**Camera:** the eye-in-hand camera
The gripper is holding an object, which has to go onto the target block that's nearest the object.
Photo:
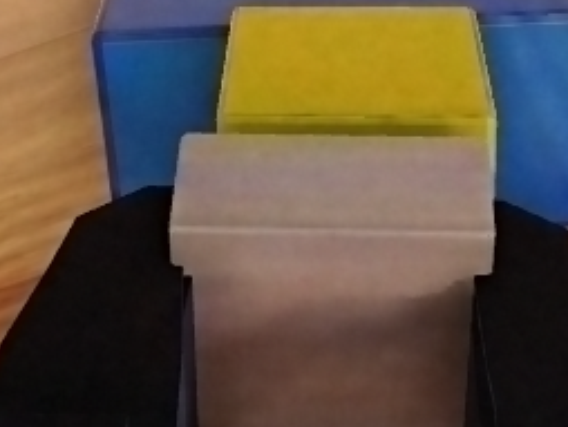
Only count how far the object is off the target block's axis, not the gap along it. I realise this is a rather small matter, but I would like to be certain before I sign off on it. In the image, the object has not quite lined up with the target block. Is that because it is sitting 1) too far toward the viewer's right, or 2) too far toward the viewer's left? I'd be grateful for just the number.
2
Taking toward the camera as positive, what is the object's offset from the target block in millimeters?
2.2 mm
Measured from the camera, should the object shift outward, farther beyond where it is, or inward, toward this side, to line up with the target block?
Outward
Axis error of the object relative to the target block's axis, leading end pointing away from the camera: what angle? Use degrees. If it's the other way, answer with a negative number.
-11
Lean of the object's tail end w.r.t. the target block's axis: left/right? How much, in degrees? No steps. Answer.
0°
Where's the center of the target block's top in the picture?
(356, 245)
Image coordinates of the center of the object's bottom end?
(332, 251)
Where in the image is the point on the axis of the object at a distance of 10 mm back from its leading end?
(331, 319)
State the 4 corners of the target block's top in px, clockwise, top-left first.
(214, 115), (499, 116), (490, 369), (221, 367)
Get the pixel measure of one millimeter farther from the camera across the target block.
8.6
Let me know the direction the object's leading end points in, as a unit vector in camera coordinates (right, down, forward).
[0.02, -0.56, 0.83]
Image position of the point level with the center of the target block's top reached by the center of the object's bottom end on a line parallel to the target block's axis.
(333, 226)
